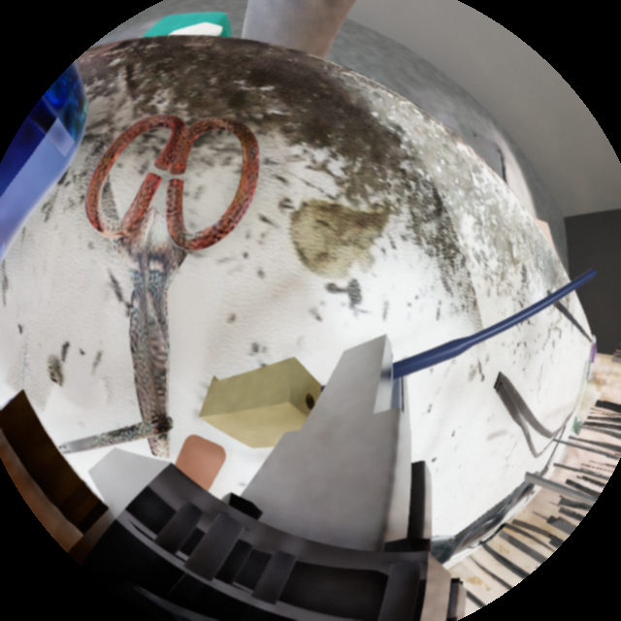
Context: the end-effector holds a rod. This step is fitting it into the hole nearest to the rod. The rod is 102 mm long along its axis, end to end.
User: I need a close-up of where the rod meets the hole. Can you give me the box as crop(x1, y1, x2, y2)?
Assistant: crop(270, 340, 370, 440)
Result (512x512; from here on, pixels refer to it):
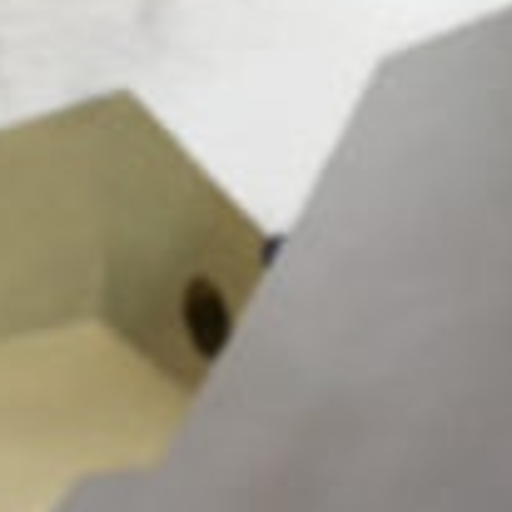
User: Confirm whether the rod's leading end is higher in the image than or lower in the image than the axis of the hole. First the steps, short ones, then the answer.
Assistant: Leading end at x=282, y=269, hole at x=208, y=318
Gap along the axis ≈ 5.4 mm
Pushed straight in, it lands at x=214, y=286
Its miss has a component of 30.1 px toward the top of the picture
Scale that way ≈ 14.14 px/mm
Offset = 30.1 / 14.14 = 2.1 mm
Answer: higher
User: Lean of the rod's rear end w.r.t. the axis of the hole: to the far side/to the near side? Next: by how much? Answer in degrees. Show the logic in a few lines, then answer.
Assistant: Leading end at x=282, y=269
10 mm back along its center line: x=411, y=232
If it were straight, that would be at x=417, y=232
The difference has a component of 5.4 px to the near side
At about 4.71 px/mm, that's 5.4 / 4.71 = 1.1 mm
Its rear end leans asin(1.1 / 10) = 6° that way, so its leading end points to the far side
Answer: 6° to the near side
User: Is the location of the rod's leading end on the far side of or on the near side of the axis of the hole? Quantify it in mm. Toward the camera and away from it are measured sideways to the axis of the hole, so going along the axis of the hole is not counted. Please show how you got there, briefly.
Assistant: Leading end at x=282, y=269, hole at x=208, y=318
Gap along the axis ≈ 5.4 mm
Pushed straight in, it lands at x=214, y=286
Its miss has a component of 14.5 px to the far side
Scale that way ≈ 6.71 px/mm
Offset = 14.5 / 6.71 = 2.2 mm
Answer: 2.2 mm to the far side
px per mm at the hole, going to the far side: 6.9
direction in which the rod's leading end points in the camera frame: [-0.80, 0.39, 0.45]
